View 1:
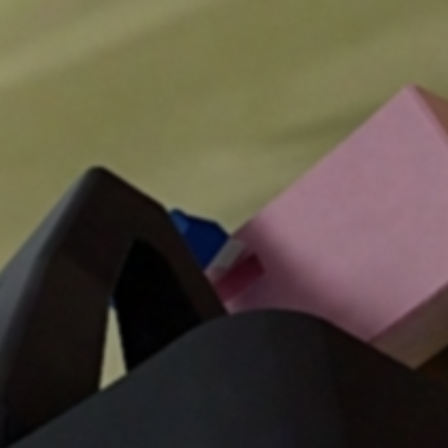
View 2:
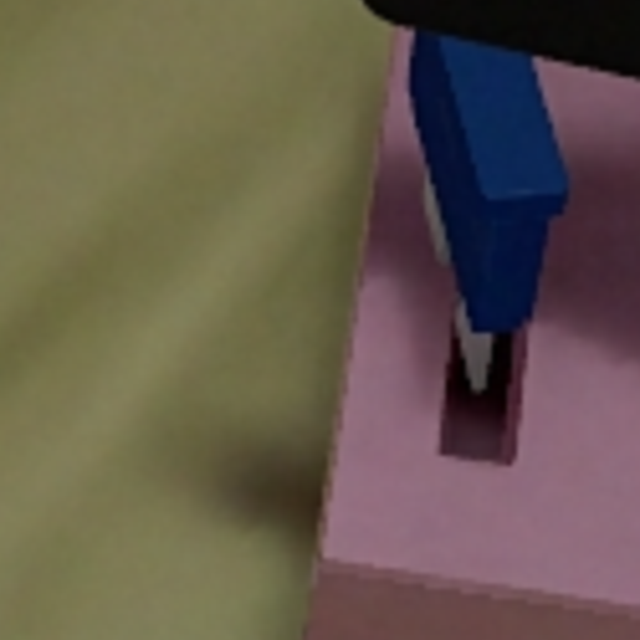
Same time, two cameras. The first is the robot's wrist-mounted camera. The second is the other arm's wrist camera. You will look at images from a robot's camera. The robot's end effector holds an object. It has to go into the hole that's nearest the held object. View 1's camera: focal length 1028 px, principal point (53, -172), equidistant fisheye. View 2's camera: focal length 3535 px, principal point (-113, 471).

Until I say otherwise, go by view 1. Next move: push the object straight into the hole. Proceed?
Not yet. Twist the object 17° clockwise, as seen from its rear end. Move the object 2.9 mm down in the image. Then guide it straight in.
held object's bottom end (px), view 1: (219, 276)
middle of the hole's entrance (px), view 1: (217, 294)
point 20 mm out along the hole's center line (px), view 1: (135, 283)
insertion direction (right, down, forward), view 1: [0.71, 0.40, 0.58]
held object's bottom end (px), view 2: (452, 293)
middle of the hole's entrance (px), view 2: (491, 326)
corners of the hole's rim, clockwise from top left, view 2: (468, 194), (542, 204), (515, 466), (436, 455)
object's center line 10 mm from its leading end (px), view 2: (472, 168)
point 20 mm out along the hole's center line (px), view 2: (545, 67)
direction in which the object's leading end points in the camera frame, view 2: [0.02, 0.61, 0.79]
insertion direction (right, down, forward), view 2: [0.00, 0.61, 0.79]
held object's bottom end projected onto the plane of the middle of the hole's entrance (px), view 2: (452, 295)
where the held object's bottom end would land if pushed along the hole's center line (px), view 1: (220, 276)
